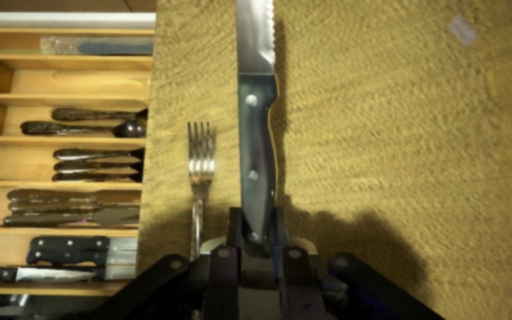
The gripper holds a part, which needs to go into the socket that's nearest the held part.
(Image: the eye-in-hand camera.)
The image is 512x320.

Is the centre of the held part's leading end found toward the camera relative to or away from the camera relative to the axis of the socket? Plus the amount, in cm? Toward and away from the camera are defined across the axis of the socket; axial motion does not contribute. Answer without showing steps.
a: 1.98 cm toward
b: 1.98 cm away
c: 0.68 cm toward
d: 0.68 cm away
d
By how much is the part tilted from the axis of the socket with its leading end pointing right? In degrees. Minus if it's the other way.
-1
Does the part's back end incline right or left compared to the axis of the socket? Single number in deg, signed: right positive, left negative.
1
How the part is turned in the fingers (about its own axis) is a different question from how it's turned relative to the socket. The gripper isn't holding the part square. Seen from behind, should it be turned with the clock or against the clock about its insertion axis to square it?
It should be turned against the clock.
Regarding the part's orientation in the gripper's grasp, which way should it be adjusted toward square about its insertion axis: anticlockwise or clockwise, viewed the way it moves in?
Anticlockwise
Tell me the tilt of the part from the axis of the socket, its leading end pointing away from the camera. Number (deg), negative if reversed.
1
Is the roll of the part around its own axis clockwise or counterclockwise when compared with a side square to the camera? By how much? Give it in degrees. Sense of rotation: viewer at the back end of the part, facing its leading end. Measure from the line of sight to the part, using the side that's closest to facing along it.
Clockwise, 9°
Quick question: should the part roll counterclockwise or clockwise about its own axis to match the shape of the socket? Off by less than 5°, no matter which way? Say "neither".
neither
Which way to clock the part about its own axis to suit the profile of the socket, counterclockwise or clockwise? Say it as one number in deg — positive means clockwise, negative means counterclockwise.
-2
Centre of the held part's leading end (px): (261, 254)
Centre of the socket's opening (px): (260, 279)
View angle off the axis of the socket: 45°
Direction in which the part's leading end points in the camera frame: [0.01, 0.92, 0.39]
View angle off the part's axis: 49°
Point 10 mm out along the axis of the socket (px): (260, 266)
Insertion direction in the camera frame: [0.03, 0.92, 0.38]
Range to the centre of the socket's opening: 19.1 cm
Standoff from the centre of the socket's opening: 1.35 cm
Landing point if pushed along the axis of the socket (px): (261, 271)
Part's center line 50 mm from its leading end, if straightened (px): (258, 180)
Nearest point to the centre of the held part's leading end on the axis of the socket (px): (260, 262)
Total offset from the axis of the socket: 0.69 cm
